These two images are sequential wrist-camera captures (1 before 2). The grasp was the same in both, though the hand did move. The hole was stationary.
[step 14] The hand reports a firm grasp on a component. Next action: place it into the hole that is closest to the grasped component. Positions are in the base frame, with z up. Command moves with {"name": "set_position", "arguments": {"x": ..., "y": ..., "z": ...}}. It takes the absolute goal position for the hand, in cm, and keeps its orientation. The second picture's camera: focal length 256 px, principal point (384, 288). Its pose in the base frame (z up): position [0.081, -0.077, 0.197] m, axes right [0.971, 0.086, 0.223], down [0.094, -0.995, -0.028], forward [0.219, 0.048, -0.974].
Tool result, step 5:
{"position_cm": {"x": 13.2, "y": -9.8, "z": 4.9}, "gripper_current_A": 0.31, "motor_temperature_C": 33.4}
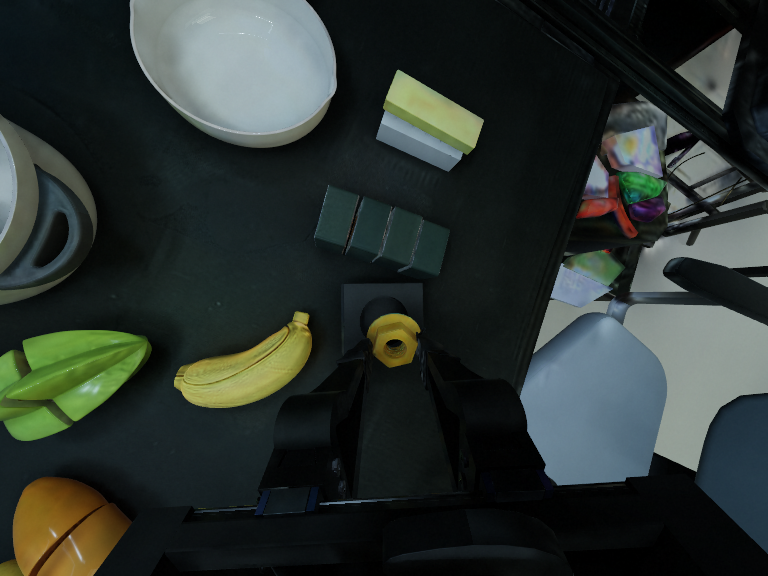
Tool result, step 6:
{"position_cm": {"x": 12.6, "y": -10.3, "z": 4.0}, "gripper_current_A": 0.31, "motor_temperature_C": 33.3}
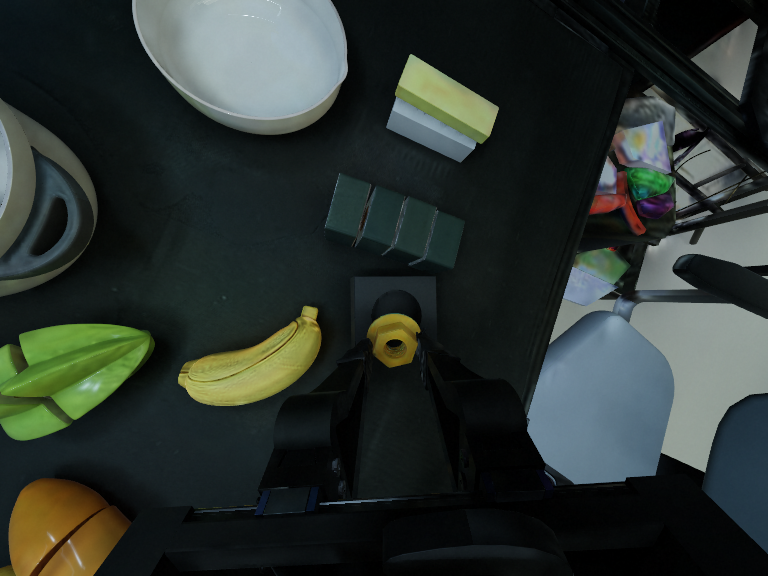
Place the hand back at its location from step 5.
{"name": "set_position", "arguments": {"x": 13.2, "y": -9.8, "z": 4.9}}
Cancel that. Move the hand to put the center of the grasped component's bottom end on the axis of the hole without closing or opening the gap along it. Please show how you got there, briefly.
Now at {"x": 12.6, "y": -10.3, "z": 4.0}
Move by {"x": 0.5, "y": 1.3, "z": 0.0}
x: 12.6 + 0.5 = 13.1
y: -10.3 + 1.3 = -9.0
z: 4.0 + 0.0 = 4.0
Answer: {"name": "set_position", "arguments": {"x": 13.1, "y": -9.0, "z": 4.0}}
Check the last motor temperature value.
33.3 C
